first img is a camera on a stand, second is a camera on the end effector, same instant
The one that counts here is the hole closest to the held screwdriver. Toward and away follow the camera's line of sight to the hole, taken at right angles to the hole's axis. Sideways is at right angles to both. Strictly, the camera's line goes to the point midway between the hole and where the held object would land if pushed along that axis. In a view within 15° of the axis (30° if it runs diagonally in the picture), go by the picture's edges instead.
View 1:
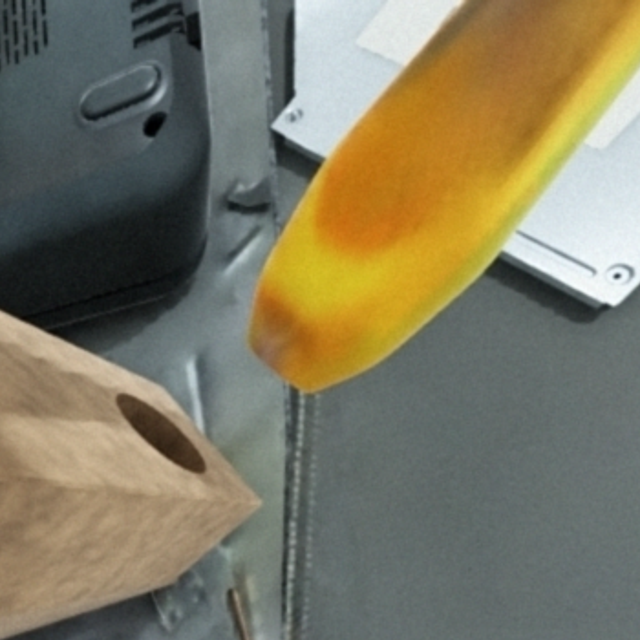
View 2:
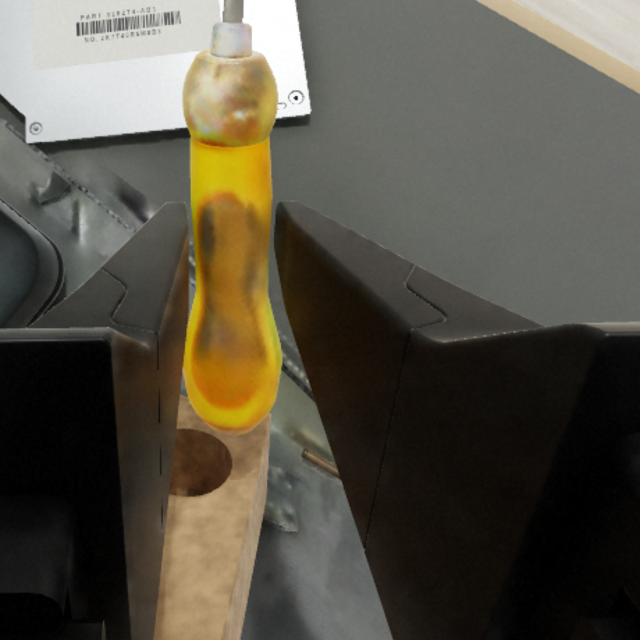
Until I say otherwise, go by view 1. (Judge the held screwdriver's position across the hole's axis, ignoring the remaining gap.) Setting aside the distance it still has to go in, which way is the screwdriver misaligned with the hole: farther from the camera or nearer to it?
Nearer
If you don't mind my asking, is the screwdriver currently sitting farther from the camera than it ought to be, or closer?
closer
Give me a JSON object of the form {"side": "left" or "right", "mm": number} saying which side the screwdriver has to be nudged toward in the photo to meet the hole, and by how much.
{"side": "left", "mm": 7.7}
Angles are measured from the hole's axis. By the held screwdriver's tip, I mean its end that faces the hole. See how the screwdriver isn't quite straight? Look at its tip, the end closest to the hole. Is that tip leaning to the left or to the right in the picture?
Right
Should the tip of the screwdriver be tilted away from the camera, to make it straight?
No
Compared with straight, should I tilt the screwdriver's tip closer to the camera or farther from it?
Closer to the camera.
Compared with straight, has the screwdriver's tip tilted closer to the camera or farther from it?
Farther from the camera.
